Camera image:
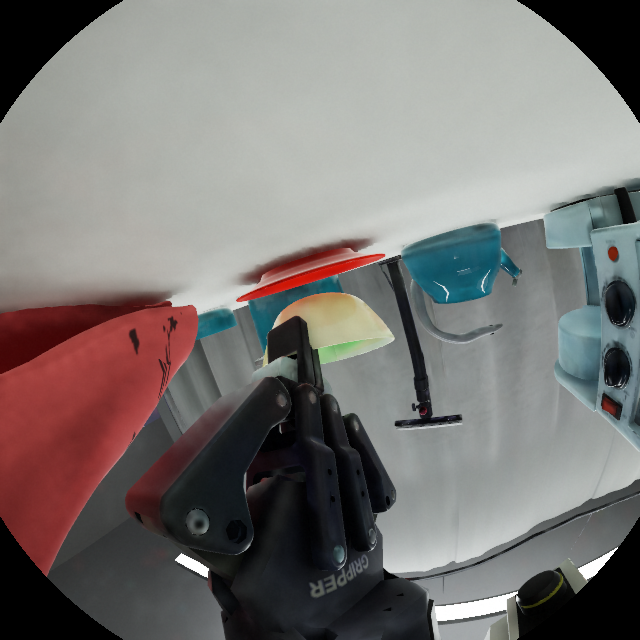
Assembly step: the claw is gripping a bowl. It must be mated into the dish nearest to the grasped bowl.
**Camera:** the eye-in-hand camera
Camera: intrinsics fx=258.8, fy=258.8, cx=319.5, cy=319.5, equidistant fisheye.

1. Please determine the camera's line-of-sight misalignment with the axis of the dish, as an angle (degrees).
87 degrees

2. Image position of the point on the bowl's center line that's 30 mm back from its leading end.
(327, 347)

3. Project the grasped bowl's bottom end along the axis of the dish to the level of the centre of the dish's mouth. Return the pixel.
(309, 278)

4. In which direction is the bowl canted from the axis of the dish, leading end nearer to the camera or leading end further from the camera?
further

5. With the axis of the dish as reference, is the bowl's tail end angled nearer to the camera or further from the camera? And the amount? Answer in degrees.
nearer, 22 degrees

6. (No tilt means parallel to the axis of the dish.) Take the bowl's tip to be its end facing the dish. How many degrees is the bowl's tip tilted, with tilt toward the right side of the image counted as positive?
5°

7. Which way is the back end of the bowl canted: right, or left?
It's canted left.

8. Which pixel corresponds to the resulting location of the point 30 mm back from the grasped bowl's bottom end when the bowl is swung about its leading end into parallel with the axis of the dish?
(330, 345)

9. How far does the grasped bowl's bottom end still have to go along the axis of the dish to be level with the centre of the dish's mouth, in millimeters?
16 mm

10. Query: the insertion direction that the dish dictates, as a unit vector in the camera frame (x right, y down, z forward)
[-0.30, -0.95, -0.11]

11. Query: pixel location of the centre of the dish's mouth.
(309, 278)

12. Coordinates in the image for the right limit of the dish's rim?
(372, 259)

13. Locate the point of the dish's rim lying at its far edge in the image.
(310, 281)

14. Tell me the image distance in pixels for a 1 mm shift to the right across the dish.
1.6

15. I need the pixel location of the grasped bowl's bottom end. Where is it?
(317, 302)

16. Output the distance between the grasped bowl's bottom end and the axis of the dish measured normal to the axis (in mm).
0 mm

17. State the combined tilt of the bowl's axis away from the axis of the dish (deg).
22 degrees
